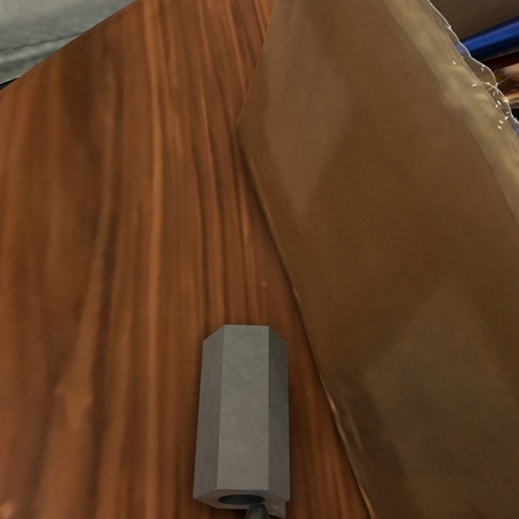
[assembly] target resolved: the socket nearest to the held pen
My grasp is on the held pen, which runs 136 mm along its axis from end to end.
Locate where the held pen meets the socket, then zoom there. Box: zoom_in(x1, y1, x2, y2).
zoom_in(190, 379, 330, 519)
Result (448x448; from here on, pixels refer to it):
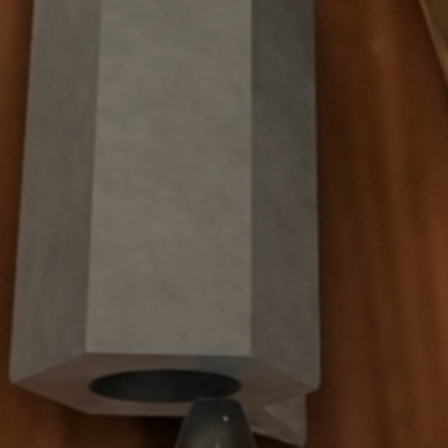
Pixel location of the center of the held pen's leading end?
(216, 398)
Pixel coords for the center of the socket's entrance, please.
(164, 386)
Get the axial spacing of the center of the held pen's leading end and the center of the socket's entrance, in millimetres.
1
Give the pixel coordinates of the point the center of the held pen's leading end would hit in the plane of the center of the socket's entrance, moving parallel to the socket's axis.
(216, 382)
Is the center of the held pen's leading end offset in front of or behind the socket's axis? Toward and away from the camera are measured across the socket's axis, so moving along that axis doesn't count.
in front
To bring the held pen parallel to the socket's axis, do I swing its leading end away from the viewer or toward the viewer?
away
